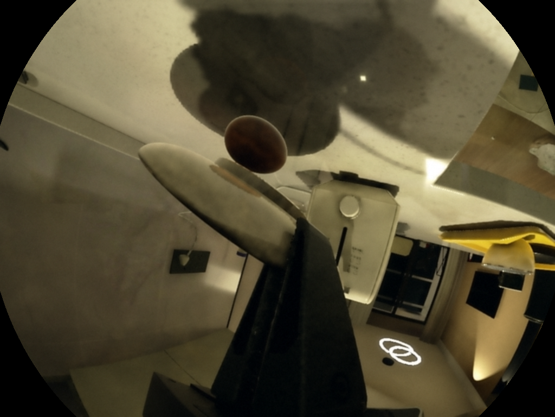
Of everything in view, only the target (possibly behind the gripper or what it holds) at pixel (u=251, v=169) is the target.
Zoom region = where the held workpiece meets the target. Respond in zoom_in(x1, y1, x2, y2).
zoom_in(200, 110, 370, 280)
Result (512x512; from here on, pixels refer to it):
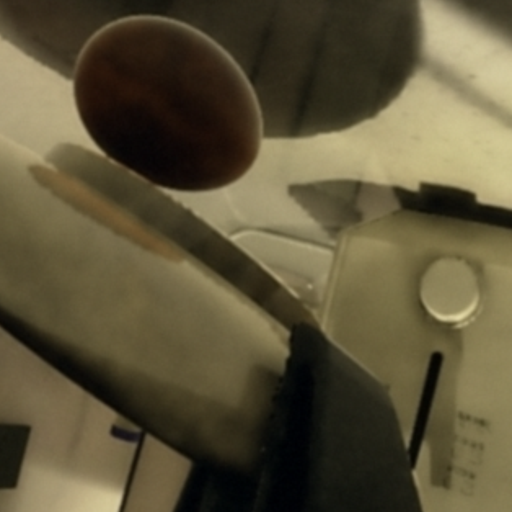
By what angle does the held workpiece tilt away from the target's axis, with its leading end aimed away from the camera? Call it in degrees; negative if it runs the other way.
0
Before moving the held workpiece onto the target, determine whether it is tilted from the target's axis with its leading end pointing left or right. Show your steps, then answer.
Leading end at (190, 246)
30 mm back along its center line: (122, 340)
If it were straight, that would be at (157, 357)
The difference has a component of 37.9 px left
At about 3.86 px/mm, that's 37.9 / 3.86 = 9.8 mm
Its rear end leans asin(9.8 / 30) = 19° that way, so its leading end points right
Answer: right
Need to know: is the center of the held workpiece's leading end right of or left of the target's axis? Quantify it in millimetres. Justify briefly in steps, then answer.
Leading end at (190, 246), target at (154, 177)
Gap along the axis ≈ 14.8 mm
Pushed straight on, it lands at (207, 193)
Its miss has a component of 56.1 px right
Scale that way ≈ 3.77 px/mm
Offset = 56.1 / 3.77 = 14.9 mm
Answer: right, 14.9 mm
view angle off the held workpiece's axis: 82°
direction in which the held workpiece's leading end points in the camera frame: [0.58, -0.81, 0.12]
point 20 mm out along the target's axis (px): (130, 248)
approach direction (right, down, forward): [0.29, -0.96, 0.07]
